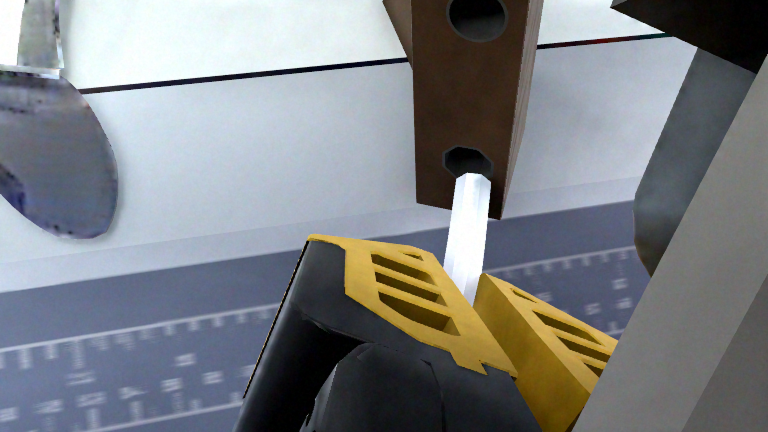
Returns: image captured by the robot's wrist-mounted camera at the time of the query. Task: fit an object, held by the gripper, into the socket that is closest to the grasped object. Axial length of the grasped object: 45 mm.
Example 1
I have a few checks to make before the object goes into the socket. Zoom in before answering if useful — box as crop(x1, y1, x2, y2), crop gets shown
crop(390, 90, 620, 320)
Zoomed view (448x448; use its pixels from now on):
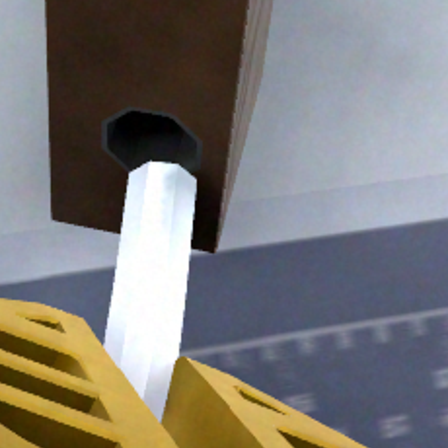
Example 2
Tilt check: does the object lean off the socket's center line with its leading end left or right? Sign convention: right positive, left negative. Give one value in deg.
-6
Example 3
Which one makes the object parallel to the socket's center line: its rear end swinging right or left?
left
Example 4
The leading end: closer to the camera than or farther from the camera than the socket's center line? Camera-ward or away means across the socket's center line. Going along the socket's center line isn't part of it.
farther
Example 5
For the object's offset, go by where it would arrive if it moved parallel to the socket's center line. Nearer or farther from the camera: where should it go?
nearer
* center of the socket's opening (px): (151, 145)
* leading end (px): (162, 184)
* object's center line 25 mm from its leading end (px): (132, 363)
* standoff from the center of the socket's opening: 4.1 mm
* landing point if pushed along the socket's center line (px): (170, 159)
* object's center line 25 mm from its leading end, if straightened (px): (110, 357)
